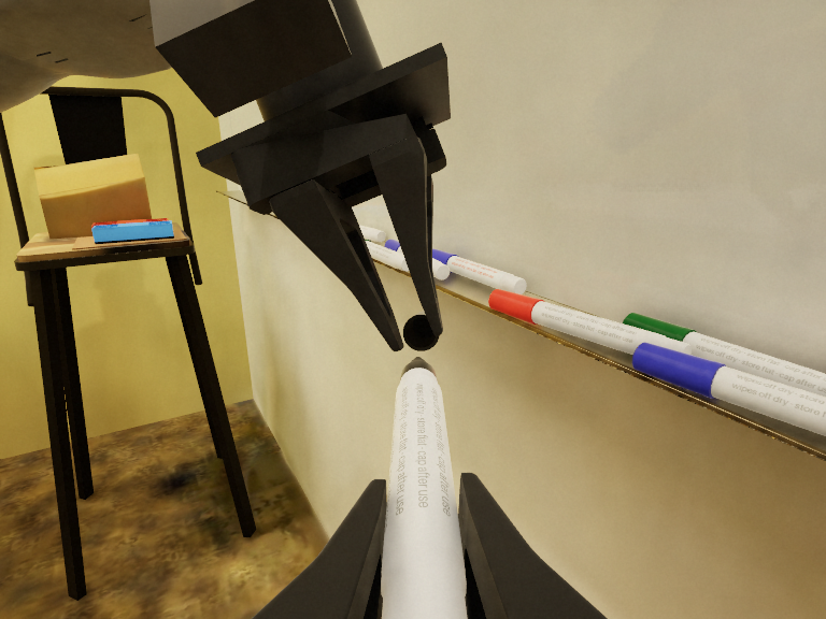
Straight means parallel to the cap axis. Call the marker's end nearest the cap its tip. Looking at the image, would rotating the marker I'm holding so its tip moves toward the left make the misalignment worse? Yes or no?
Yes

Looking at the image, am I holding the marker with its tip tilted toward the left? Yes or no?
Yes

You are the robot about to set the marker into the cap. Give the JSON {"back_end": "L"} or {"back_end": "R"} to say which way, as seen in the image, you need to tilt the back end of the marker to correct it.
{"back_end": "L"}

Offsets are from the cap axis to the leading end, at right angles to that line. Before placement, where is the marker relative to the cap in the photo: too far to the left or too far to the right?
It's too far to the right.

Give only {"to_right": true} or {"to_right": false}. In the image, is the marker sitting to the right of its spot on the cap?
{"to_right": true}

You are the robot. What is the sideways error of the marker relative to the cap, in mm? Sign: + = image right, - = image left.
+0.9 mm

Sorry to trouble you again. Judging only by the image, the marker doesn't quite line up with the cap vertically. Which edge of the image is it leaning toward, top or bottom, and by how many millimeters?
Bottom, 6.9 mm

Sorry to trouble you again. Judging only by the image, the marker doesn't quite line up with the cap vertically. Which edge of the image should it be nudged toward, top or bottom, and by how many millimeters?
Top, 6.9 mm

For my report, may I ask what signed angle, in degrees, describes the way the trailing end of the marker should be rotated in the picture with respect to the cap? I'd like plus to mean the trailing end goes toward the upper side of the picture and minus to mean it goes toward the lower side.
+11°

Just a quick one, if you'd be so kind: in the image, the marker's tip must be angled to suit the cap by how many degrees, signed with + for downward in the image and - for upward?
+11°

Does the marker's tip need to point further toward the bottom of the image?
Yes
